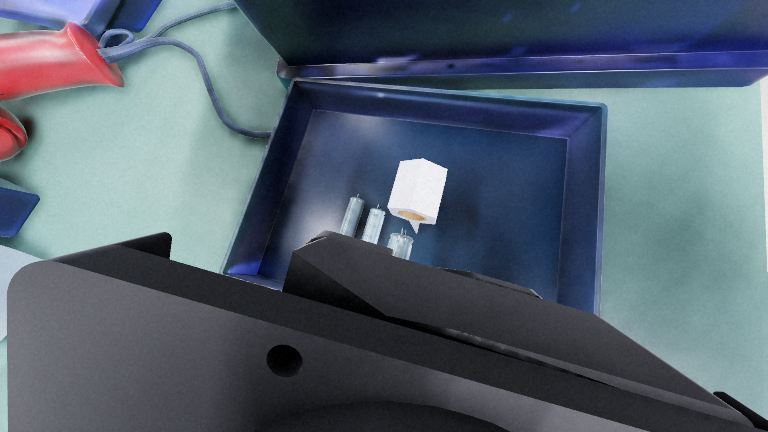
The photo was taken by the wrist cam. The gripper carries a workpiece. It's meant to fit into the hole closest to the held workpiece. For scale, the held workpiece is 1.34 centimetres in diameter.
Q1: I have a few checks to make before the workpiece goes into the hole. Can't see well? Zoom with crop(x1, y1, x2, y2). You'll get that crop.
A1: crop(350, 180, 450, 280)
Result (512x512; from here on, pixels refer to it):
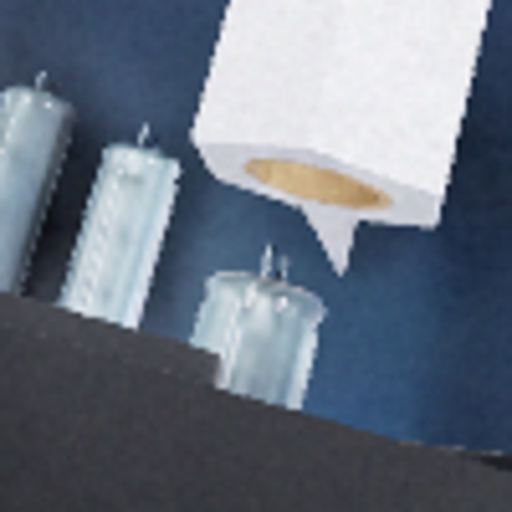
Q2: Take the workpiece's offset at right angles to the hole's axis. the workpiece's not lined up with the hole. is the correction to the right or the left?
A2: to the right
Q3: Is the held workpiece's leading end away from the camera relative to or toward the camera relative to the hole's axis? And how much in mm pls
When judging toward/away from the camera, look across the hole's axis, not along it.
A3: Hard to tell from this view: probably between 10 mm toward and 2 mm away. A closer look or another angle would help.
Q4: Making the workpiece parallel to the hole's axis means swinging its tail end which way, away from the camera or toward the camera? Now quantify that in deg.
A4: toward, 1 degree
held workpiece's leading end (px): (278, 250)
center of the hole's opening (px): (317, 185)
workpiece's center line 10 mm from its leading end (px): (255, 335)
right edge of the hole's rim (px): (380, 201)
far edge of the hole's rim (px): (312, 198)
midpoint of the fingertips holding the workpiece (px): (221, 469)
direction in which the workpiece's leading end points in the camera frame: [0.27, -0.95, 0.18]
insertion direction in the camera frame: [0.27, -0.94, 0.20]
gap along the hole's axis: 9 mm
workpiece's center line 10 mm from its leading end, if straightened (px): (255, 335)
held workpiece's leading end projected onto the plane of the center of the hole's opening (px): (298, 173)
